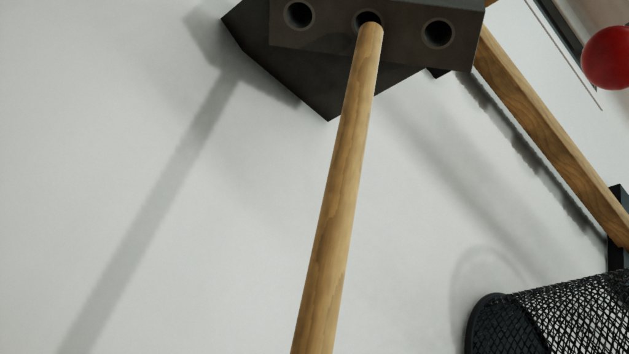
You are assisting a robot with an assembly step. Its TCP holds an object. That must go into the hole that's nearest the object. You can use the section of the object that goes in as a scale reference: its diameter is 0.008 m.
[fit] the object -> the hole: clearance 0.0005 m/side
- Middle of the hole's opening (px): (367, 24)
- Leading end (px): (371, 30)
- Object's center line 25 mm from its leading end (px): (363, 74)
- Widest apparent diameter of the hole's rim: 27 px
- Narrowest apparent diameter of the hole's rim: 26 px
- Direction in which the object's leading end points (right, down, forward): [0.16, -0.69, 0.71]
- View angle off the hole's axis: 21.3°
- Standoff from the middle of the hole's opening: 4.8 mm
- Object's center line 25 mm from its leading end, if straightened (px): (362, 62)
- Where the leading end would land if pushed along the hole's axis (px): (373, 25)
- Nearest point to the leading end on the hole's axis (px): (366, 29)

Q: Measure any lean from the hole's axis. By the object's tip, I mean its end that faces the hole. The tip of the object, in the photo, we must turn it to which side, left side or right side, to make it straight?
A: right

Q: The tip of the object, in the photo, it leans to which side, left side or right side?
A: left

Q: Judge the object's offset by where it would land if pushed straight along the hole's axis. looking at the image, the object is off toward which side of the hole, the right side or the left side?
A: the right side

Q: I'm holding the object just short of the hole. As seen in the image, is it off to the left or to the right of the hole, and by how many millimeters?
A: To the right, 1.7 mm

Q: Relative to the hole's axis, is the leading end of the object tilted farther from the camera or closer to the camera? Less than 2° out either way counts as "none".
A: Closer
